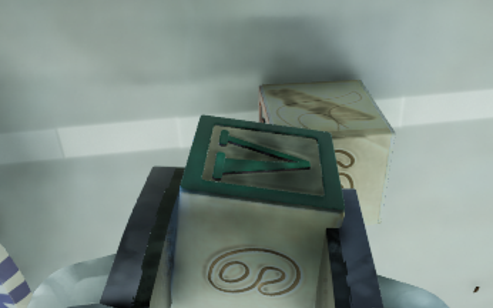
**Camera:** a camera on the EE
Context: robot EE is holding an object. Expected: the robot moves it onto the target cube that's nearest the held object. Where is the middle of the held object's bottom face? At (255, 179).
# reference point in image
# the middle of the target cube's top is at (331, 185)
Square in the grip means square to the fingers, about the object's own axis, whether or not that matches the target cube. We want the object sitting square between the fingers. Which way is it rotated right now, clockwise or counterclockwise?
Right now it's rotated clockwise, by 8°.
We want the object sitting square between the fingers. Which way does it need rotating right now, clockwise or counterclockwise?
It needs rotating counterclockwise, by 8°.
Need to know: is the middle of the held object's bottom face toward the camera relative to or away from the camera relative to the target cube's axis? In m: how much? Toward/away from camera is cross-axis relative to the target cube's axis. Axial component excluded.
Toward, 0.0124 m
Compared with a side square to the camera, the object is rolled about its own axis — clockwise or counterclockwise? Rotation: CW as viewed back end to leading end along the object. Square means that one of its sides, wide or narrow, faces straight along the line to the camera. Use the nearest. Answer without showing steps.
Clockwise
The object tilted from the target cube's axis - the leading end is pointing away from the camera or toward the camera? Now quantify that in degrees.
Away, 8°
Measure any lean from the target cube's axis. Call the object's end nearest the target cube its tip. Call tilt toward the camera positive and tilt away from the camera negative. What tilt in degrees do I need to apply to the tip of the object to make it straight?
+8°
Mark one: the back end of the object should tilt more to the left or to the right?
right
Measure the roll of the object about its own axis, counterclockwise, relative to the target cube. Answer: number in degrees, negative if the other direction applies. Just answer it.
-9
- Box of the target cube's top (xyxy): [271, 131, 397, 234]
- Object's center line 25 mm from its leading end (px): (250, 248)
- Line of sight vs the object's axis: 32°
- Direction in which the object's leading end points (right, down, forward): [0.03, -0.46, 0.89]
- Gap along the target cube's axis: 0.0049 m
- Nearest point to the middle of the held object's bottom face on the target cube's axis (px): (336, 198)
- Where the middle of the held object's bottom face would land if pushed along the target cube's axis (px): (253, 167)
